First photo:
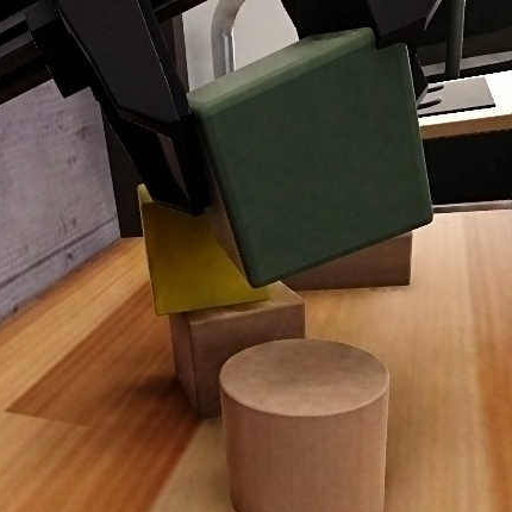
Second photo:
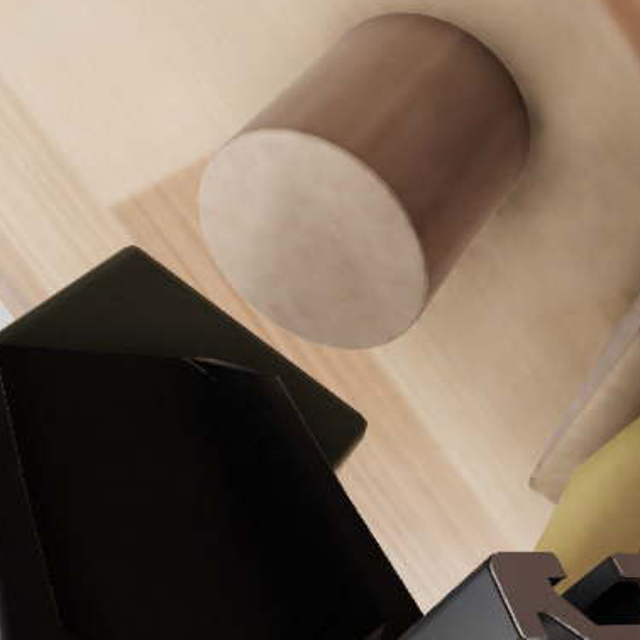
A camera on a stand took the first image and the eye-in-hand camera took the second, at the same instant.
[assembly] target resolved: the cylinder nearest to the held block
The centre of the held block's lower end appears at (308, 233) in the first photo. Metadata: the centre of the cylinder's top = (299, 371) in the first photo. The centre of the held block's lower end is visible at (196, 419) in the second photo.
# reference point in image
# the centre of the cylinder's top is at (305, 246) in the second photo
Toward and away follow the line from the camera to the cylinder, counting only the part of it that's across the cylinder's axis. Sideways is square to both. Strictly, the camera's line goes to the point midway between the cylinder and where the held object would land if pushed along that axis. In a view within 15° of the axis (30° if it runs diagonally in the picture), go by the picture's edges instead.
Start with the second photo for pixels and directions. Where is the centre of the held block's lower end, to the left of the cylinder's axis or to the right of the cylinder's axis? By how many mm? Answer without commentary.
Right, 3.5 mm

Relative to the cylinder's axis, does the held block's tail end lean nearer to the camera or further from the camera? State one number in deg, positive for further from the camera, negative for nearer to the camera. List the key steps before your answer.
If it were straight, the held block would be seen about 57° from end-on
It's seen about 44° from end-on
Its tail end leans 57 - 44 = 13° nearer to the camera, so its leading end points further from the camera
=> -13

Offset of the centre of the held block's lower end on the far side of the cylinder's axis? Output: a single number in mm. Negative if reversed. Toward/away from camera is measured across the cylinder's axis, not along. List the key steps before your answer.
The second photo: leading end at (196, 419), cylinder at (305, 246)
The first photo: leading end at (308, 233), cylinder at (299, 371)
Let g be the gap along the axis, d the offset away from the second photo's camera, and s the offset to the right in the second photo
s ≈ 3.5 mm
In the second photo it looks 19.6 mm out along the axis: 0.73 g + 0.68 d - 0.01 s = 19.6
In the first photo it looks 1.9 mm across the axis (right is positive): 0.99 d - 0.14 s = 1.9
Solving: g = 24.6 mm, d = 2.4 mm
=> 2.4
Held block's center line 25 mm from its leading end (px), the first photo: (269, 85)
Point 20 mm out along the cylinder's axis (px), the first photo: (296, 268)
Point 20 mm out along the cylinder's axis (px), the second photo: (205, 356)
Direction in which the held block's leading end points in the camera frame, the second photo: [0.54, -0.40, 0.74]
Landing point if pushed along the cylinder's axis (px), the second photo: (319, 278)
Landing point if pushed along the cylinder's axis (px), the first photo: (310, 361)

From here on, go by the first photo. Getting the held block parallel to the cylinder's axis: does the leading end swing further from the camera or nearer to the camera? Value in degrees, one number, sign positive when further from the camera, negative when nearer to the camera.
-5

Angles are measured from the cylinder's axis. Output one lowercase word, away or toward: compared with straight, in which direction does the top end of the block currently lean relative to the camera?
toward

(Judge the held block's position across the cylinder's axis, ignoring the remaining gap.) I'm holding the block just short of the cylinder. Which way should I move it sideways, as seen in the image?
Left.
